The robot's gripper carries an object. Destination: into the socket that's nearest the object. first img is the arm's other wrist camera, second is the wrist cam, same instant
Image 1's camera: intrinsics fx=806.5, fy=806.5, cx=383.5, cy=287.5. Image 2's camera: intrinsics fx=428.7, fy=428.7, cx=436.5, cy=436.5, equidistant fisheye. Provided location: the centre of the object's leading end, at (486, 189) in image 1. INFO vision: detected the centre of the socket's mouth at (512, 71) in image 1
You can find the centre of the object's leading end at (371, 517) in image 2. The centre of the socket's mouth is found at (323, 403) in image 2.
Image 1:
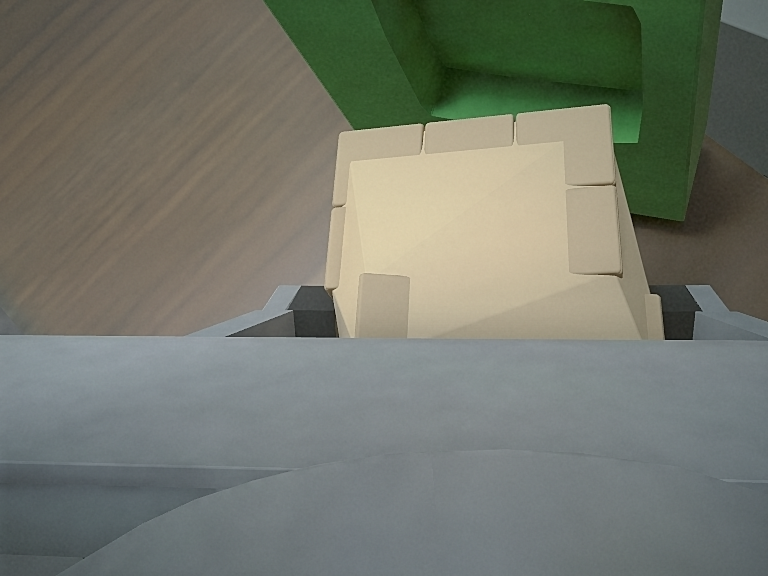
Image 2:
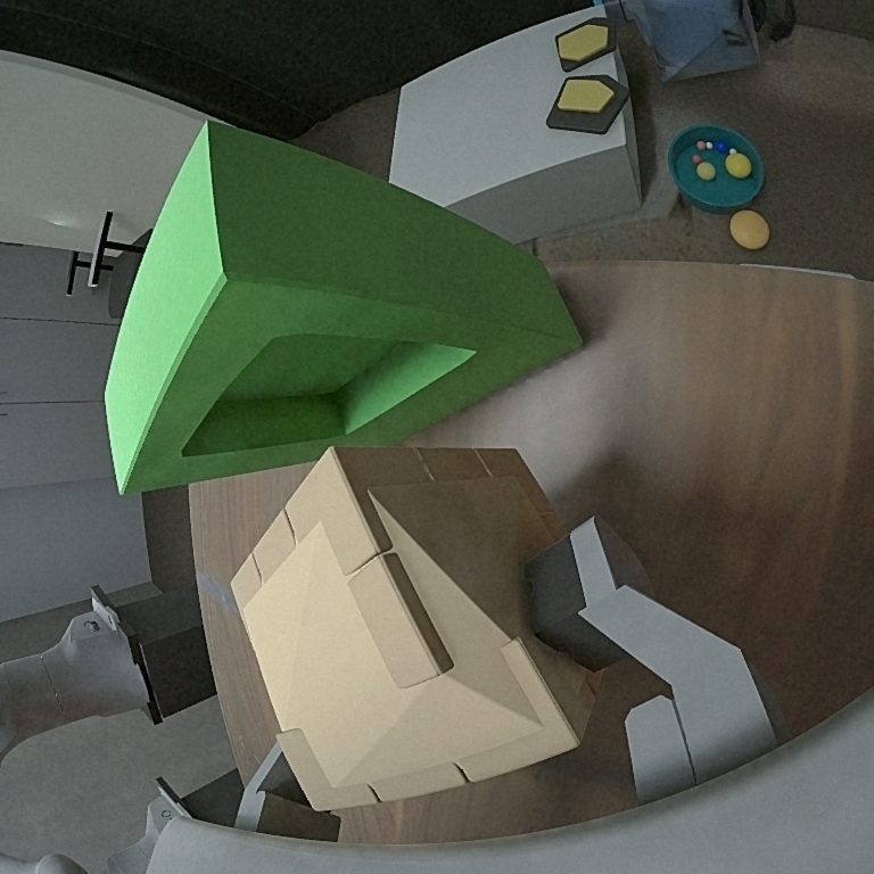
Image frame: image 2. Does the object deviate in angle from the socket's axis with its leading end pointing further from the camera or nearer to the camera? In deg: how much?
Further, 18°

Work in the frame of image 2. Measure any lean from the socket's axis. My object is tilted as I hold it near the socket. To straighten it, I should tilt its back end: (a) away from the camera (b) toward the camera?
a

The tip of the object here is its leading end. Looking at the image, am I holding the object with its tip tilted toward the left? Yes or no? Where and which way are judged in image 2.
Yes

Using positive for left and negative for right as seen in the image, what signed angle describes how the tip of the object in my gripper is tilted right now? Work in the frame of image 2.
5°

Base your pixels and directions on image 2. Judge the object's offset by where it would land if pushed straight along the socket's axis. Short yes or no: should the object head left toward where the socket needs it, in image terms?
Yes

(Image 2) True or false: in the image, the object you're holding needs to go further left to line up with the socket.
True

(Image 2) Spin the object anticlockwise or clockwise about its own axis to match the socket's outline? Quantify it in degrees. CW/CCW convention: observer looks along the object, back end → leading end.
Anticlockwise, 2°

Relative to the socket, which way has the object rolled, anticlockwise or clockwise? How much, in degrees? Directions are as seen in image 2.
Clockwise, 2°

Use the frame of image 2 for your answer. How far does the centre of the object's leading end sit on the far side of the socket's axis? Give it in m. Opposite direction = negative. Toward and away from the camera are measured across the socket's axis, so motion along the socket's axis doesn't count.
0.0001
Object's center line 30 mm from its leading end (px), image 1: (486, 309)
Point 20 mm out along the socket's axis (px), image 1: (490, 147)
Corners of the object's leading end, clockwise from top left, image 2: (329, 443), (516, 447), (392, 551), (229, 582)
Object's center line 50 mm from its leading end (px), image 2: (473, 715)
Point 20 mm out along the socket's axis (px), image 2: (348, 482)
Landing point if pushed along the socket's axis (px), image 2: (332, 400)
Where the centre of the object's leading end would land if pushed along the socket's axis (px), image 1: (519, 76)
